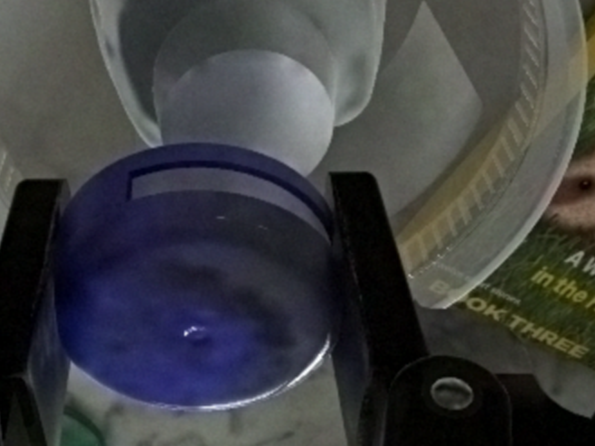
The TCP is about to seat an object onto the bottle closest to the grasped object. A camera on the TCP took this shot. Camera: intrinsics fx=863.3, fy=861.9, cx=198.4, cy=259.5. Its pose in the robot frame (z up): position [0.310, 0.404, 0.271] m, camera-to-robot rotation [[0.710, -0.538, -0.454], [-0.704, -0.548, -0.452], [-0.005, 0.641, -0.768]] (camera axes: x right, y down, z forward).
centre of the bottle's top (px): x=246, y=128
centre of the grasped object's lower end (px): x=198, y=252
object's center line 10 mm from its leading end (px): x=197, y=304
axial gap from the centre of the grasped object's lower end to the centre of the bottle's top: 35.2 mm
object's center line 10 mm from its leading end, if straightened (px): x=197, y=299
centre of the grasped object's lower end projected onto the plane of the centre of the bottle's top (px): x=199, y=124

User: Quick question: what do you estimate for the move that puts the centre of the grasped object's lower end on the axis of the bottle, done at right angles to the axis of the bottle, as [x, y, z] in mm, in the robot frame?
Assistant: [5.3, -6.4, 0.0]

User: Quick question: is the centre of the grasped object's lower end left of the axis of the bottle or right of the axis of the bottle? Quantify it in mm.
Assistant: 8.2 mm left

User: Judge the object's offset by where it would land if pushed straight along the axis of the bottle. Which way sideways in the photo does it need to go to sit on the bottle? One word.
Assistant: right

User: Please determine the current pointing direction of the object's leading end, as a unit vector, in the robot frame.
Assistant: [0.07, 0.07, -1.00]

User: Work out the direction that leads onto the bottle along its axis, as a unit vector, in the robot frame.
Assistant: [0.00, 0.00, -1.00]

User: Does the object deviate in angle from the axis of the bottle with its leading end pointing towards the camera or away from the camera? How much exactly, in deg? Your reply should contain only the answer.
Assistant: 5.7 deg towards

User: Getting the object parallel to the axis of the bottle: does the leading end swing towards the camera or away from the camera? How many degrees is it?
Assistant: 5.7 deg away

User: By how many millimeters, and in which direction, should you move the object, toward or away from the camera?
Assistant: 1.2 mm away from the camera

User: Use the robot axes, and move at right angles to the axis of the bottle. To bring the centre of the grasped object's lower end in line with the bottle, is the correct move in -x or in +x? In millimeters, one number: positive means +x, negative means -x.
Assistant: 5.3
